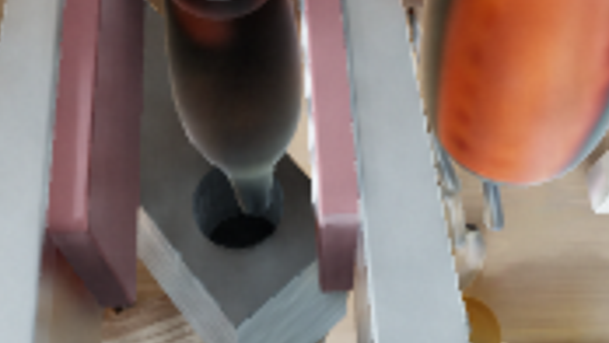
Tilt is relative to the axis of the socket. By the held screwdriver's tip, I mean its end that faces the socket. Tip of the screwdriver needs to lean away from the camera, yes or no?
Yes

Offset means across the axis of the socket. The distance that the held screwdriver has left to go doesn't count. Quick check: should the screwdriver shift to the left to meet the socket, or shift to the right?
It should shift to the left.

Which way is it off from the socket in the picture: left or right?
Right

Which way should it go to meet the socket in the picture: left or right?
Left
